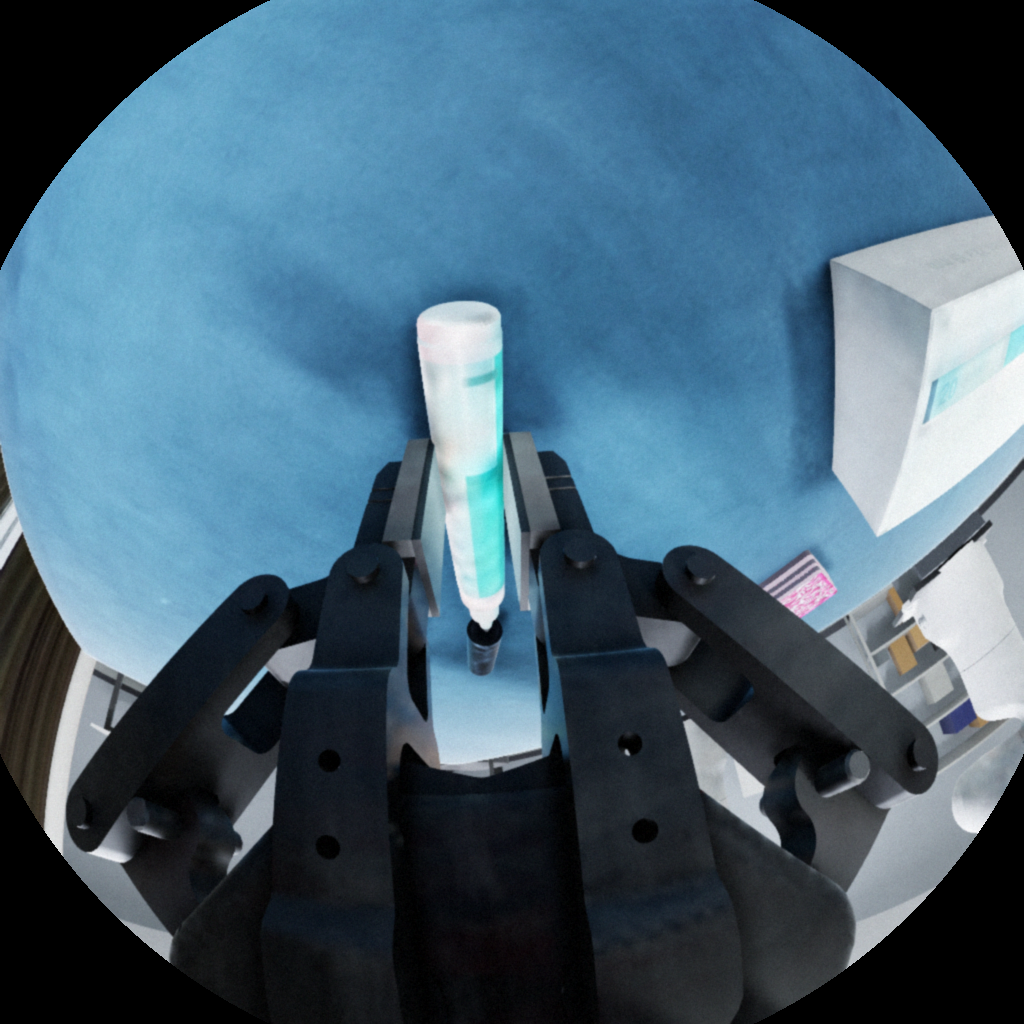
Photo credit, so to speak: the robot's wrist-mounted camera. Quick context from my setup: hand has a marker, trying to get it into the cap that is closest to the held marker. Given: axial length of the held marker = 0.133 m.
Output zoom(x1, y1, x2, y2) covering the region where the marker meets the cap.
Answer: zoom(440, 580, 540, 680)
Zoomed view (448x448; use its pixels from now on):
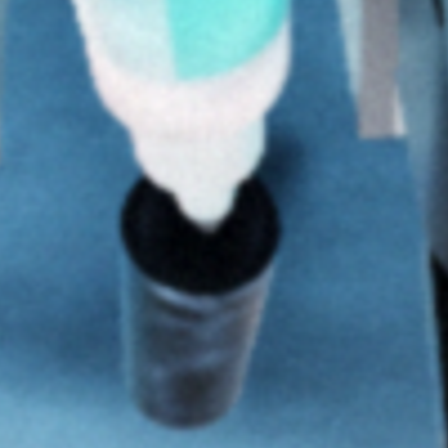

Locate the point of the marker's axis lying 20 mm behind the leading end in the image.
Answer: [197, 127]

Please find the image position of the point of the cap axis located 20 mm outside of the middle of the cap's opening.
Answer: [212, 124]

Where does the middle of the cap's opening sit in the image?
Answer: [200, 223]

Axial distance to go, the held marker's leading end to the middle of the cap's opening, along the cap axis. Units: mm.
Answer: 5 mm

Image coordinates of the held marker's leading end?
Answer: [208, 223]

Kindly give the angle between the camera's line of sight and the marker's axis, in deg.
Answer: 25

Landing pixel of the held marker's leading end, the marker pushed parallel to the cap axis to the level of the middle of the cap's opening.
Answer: [206, 244]

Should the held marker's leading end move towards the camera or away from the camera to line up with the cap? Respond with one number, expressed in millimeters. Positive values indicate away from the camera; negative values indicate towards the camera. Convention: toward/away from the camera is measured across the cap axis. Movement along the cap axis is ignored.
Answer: 2

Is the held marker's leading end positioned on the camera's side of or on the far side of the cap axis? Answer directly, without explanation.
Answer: camera's side

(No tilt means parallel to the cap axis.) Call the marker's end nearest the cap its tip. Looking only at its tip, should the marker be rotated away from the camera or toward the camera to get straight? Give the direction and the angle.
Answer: Toward the camera, 2°

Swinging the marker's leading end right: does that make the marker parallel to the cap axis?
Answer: no

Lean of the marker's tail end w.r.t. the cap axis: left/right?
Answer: left

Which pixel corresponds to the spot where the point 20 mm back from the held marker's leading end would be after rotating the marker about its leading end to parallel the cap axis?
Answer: [221, 121]

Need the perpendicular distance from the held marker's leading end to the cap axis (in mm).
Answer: 2
